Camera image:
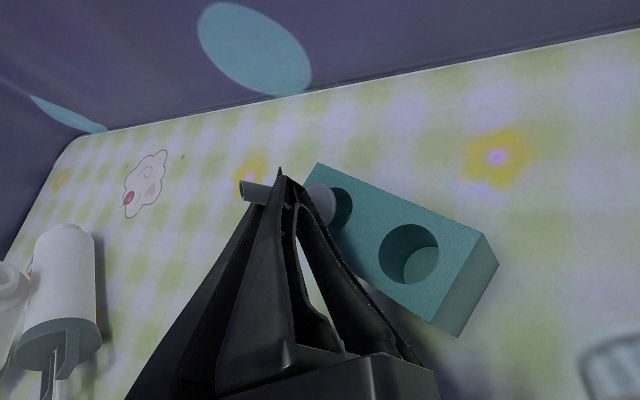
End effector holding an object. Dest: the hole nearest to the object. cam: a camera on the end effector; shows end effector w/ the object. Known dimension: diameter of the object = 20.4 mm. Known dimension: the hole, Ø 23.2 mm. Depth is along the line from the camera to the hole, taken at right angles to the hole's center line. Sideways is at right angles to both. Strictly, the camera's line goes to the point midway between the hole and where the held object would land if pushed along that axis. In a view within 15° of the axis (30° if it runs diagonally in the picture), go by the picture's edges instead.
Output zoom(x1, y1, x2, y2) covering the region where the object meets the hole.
zoom(200, 60, 400, 260)
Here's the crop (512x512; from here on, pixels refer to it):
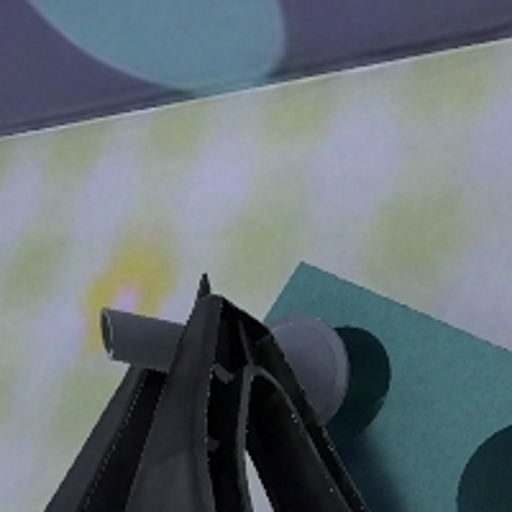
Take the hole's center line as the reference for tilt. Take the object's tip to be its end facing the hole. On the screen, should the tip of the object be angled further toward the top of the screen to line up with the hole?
No
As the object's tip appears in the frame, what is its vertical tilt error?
Tip tilted up
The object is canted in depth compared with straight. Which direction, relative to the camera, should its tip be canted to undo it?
Toward the camera
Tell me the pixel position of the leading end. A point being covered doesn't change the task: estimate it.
(295, 374)
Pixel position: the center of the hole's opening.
(331, 385)
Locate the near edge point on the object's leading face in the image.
(340, 405)
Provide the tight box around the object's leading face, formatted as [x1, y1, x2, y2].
[245, 314, 349, 435]
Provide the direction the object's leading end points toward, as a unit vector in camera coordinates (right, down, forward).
[0.51, 0.13, 0.85]
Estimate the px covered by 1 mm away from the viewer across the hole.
4.4
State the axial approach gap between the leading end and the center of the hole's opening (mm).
10 mm
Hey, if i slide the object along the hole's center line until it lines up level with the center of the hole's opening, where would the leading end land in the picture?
(326, 397)
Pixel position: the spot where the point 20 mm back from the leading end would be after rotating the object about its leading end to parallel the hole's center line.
(226, 323)
